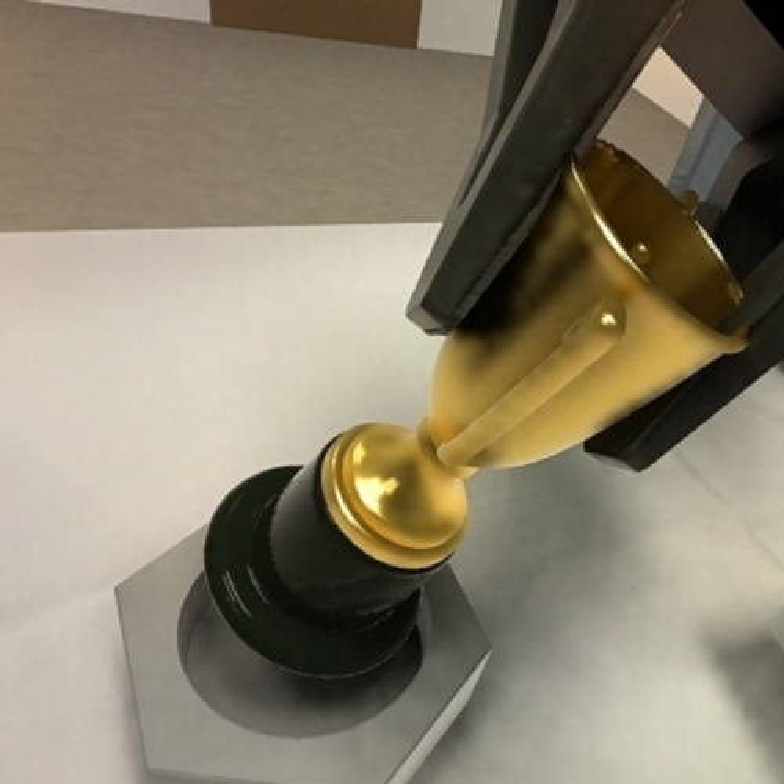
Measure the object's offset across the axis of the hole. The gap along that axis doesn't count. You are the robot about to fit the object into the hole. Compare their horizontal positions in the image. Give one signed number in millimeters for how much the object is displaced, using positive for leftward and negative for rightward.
-2 mm
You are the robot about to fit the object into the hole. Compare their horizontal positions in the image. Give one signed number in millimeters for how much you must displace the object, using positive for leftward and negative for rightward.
+2 mm
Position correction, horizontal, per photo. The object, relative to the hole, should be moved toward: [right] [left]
Left
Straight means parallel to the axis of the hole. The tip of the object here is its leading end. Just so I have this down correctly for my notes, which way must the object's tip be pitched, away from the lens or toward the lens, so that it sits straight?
Toward
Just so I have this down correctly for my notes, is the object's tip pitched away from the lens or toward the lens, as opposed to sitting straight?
Away
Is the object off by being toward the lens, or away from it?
Away from the lens, 6 mm.
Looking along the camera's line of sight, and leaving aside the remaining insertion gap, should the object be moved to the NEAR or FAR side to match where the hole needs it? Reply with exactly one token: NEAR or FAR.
NEAR
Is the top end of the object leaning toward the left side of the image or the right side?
Right side
